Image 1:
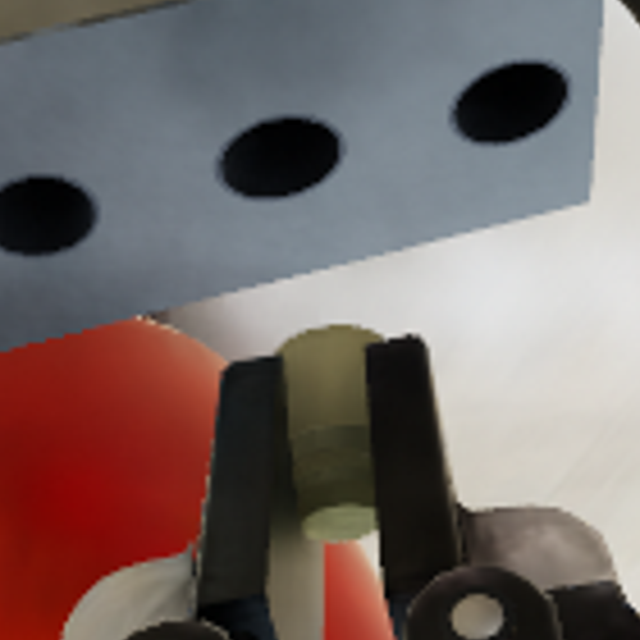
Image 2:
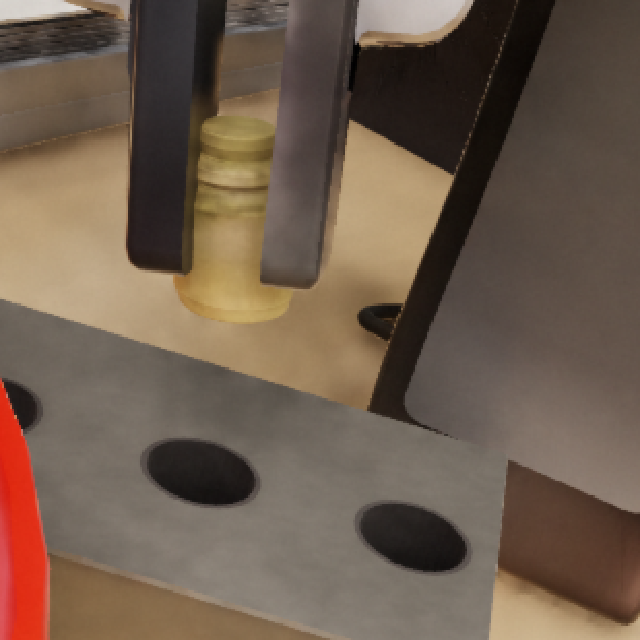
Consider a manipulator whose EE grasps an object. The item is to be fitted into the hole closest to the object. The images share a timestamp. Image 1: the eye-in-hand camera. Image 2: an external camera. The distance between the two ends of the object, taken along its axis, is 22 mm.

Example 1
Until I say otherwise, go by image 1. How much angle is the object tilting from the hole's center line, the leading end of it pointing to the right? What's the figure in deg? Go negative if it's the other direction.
10.0
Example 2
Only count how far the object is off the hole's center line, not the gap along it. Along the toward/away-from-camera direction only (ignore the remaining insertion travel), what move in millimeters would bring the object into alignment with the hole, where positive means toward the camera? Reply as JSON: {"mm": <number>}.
{"mm": 3}
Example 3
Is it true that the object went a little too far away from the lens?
Yes
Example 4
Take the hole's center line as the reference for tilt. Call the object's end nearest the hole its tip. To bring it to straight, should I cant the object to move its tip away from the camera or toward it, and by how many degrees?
Tip toward the camera, 2.7°
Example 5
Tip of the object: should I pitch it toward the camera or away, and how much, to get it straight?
Toward, 2.7°
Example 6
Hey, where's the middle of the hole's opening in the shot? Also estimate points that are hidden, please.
[280, 159]
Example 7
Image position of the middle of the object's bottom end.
[332, 354]
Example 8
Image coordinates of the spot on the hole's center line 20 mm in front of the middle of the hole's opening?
[315, 276]
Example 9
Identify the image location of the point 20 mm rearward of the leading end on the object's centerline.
[342, 508]
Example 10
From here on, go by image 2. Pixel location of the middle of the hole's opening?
[201, 471]
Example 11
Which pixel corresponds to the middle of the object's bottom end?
[233, 302]
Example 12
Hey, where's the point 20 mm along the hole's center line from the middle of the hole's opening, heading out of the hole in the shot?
[228, 351]
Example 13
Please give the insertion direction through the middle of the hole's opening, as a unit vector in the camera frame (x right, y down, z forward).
[-0.25, 0.78, 0.58]
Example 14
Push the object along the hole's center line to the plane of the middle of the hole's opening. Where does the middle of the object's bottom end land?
[192, 483]
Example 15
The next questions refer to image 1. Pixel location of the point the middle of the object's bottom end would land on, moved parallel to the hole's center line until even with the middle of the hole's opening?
[281, 177]
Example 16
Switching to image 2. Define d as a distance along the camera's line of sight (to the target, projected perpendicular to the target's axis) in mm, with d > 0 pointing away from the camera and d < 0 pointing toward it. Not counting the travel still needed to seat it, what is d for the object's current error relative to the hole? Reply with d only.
-3
